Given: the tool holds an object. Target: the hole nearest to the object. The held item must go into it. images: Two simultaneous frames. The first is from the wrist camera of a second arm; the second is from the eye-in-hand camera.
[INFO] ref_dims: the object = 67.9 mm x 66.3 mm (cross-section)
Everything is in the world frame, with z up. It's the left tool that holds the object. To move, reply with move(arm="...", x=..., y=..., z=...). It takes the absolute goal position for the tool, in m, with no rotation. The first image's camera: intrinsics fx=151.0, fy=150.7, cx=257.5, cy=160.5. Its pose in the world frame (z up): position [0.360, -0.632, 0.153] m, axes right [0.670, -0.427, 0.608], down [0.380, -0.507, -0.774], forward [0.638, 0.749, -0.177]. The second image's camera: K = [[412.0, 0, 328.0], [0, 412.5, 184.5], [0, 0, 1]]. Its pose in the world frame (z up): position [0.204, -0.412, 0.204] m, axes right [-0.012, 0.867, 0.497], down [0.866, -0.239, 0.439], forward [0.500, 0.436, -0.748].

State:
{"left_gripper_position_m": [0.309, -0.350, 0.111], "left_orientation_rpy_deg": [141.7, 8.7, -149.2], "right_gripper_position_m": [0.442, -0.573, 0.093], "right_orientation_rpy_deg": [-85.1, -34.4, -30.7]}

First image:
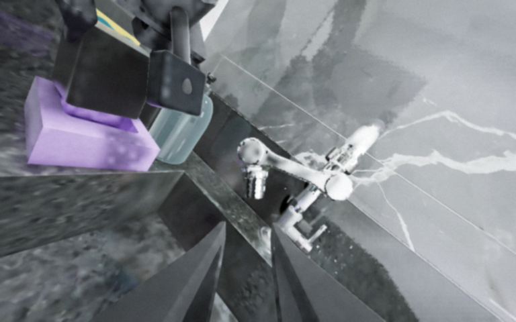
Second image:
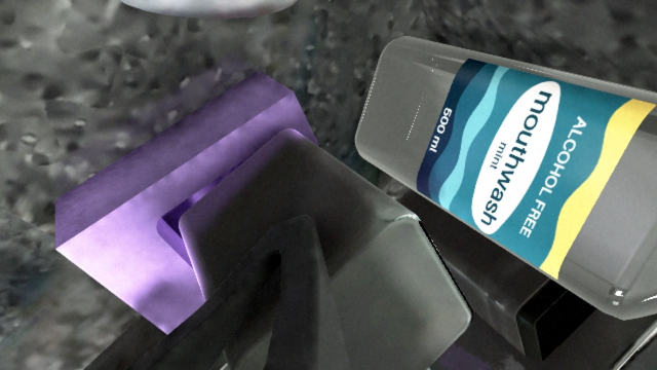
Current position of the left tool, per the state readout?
[0.309, -0.350, 0.111]

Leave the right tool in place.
move(arm="right", x=0.442, y=-0.573, z=0.093)
